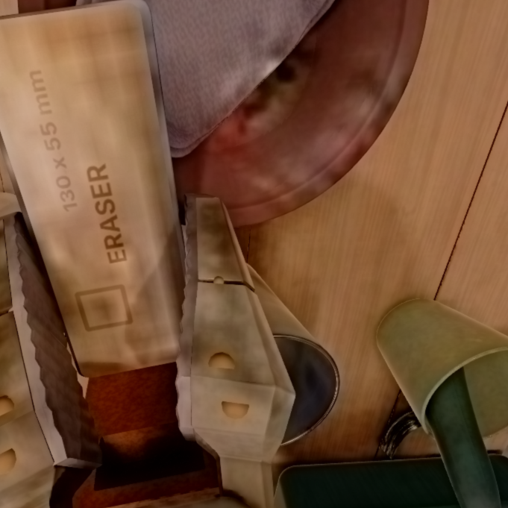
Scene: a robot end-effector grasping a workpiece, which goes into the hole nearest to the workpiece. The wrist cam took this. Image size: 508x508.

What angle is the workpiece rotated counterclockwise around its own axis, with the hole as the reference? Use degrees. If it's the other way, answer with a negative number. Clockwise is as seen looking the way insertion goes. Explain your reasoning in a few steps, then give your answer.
Across its leading end, its midline runs from (86, 360) to (197, 338)
Matched to the hole, that would run from (86, 359) to (198, 339)
So it's rolled about 1° counterclockwise
Final answer: 1
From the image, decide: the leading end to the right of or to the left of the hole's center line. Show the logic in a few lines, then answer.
Leading end at (142, 349), hole at (149, 451)
Gap along the axis ≈ 71.6 mm
Pushed straight in, it lands at (169, 449)
Its miss has a component of 20.4 px right
Scale that way ≈ 1.83 px/mm
Offset = 20.4 / 1.83 = 11.1 mm
Final answer: Right
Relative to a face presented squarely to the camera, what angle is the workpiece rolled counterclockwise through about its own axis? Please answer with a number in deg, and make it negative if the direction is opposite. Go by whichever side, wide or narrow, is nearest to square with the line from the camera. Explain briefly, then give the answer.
Across its leading end, its midline runs from (86, 360) to (197, 338)
Square to the camera, that would run from (86, 364) to (196, 335)
So it's rolled about 7° clockwise
Final answer: -7
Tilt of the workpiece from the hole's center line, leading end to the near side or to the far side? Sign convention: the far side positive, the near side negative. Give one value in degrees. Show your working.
Leading end at (142, 349)
50 mm back along its center line: (119, 249)
If it were straight, that would be at (116, 253)
The difference has a component of 3.8 px to the far side
At about 0.91 px/mm, that's 3.8 / 0.91 = 4.2 mm
Its rear end leans asin(4.2 / 50) = 5° that way, so its leading end points to the near side
Final answer: -5
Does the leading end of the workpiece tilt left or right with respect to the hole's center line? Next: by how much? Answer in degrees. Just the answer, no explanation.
Left, 2°
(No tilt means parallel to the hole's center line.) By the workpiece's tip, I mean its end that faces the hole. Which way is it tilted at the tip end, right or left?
left
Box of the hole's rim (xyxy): [93, 417, 205, 491]
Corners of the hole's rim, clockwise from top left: (100, 436), (197, 417), (205, 469), (93, 491)
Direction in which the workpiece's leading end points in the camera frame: [0.14, 0.91, 0.40]
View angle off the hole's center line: 40°
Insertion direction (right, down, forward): [0.15, 0.87, 0.48]
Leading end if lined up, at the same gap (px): (118, 352)
